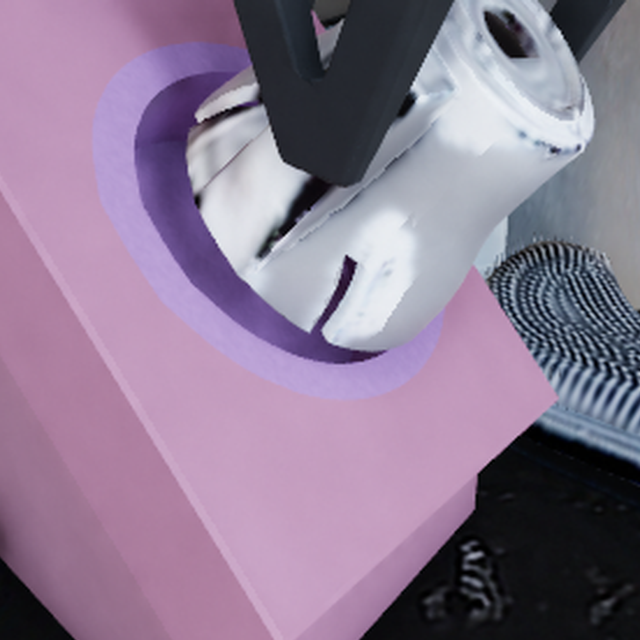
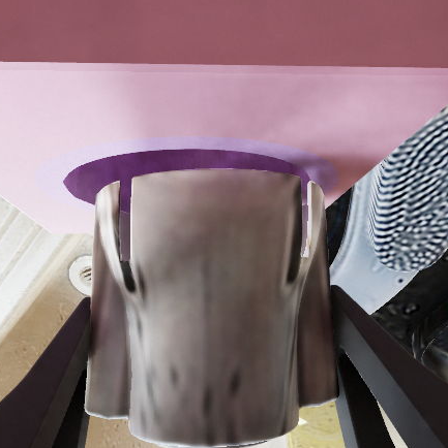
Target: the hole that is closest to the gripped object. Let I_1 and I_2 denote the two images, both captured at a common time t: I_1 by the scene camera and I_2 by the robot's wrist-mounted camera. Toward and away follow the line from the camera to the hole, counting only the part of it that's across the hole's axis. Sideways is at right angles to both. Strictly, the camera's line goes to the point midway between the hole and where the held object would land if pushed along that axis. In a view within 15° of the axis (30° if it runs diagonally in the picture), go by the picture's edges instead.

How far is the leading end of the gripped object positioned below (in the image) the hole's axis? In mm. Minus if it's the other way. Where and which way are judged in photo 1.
4

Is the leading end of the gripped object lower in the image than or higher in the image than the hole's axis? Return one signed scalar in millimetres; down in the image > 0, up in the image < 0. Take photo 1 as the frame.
4

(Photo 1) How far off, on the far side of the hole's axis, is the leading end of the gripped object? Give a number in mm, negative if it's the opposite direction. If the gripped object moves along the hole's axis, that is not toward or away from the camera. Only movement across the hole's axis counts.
5

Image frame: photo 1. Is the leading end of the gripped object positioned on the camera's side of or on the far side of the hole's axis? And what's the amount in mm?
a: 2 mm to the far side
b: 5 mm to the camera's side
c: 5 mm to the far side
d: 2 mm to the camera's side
c

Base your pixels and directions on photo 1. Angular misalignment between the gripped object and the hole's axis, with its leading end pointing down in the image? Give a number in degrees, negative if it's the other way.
-1

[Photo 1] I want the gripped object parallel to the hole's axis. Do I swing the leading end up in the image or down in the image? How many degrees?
1° down

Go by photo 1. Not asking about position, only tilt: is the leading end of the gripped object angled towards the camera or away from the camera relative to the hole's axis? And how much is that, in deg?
1° towards

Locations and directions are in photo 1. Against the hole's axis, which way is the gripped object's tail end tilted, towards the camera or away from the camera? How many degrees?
1° away

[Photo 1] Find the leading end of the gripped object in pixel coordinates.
(327, 212)

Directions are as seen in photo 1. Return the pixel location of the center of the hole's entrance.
(297, 211)

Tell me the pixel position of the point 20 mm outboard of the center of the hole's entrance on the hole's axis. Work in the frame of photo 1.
(353, 155)

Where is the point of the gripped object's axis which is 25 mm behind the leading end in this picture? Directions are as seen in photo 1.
(402, 145)

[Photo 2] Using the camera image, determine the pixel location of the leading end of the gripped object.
(210, 198)

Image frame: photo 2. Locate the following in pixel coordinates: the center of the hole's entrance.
(190, 190)

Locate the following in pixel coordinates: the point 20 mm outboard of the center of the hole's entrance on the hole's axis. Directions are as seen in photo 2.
(189, 264)

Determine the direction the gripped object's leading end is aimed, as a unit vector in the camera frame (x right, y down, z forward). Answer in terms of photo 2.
[-0.04, -0.92, 0.39]

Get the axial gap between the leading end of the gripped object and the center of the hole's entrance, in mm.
2

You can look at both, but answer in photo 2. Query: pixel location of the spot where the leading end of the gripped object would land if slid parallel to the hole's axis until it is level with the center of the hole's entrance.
(210, 193)

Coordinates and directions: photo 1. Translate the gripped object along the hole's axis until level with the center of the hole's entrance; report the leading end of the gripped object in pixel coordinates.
(323, 216)

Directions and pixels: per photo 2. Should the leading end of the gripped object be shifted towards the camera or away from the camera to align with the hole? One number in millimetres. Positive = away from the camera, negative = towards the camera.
-3

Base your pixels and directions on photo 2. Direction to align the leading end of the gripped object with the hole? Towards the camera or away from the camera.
towards
